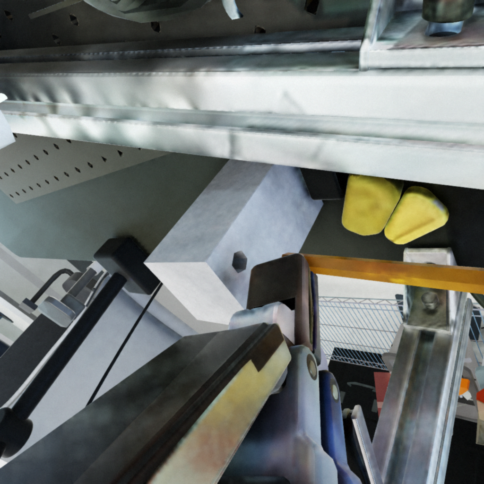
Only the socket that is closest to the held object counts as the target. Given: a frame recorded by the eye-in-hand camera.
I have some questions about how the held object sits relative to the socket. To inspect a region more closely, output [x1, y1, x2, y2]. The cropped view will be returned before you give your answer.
[180, 200, 360, 380]
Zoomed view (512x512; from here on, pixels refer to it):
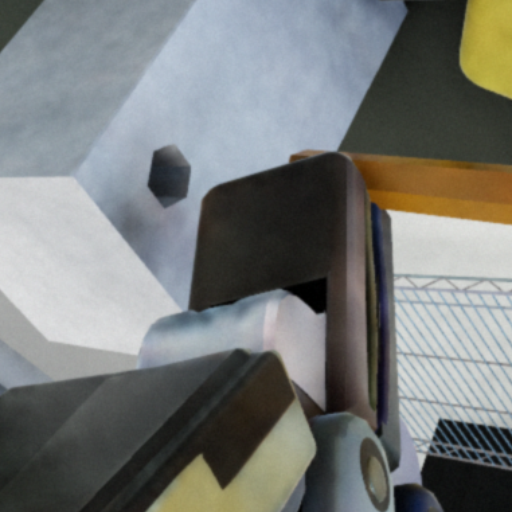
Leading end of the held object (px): (297, 173)
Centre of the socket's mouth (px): (169, 175)
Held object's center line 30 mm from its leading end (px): (497, 193)
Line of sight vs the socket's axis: 47 degrees
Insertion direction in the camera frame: [-0.74, 0.05, 0.68]
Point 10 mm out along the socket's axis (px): (216, 175)
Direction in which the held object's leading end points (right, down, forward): [-0.70, -0.04, 0.71]
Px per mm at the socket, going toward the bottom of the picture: 6.1
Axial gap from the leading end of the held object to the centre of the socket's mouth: 29.0 mm
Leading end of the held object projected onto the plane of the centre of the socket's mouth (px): (149, 175)
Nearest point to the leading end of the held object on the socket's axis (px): (317, 174)
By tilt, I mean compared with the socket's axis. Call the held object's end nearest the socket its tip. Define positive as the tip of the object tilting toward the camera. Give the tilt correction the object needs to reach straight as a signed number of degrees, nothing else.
3
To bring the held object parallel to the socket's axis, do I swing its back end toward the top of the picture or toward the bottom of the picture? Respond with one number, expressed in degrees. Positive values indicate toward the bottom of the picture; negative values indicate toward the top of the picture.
-5
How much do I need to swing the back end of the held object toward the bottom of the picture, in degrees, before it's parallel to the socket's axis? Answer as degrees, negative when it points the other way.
-5
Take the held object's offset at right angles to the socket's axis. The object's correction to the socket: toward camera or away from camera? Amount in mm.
Away from camera, 4.7 mm.
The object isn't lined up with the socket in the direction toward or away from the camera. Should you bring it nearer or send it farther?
Farther
